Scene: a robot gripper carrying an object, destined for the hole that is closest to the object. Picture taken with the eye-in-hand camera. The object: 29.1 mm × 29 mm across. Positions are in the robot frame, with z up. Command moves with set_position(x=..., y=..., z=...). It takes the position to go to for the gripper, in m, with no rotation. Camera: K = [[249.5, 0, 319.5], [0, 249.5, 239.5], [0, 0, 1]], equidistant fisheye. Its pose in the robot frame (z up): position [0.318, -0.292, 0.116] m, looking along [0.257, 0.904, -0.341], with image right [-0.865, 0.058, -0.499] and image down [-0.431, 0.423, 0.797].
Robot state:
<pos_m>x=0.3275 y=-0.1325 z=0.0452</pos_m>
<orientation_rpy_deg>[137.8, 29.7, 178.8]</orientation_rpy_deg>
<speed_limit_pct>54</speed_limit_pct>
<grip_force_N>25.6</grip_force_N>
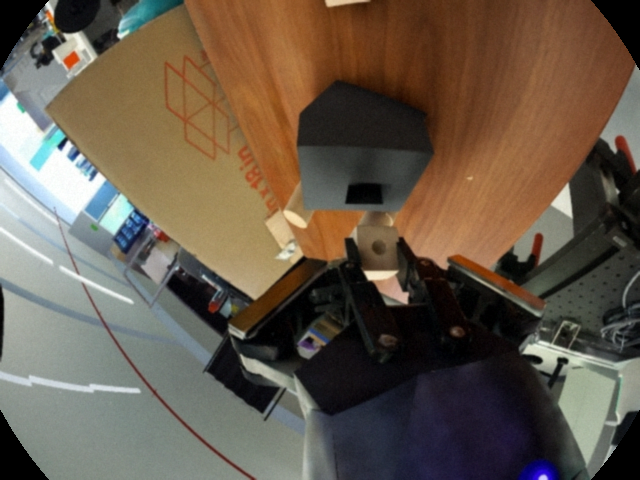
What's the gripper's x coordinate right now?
0.3275 m
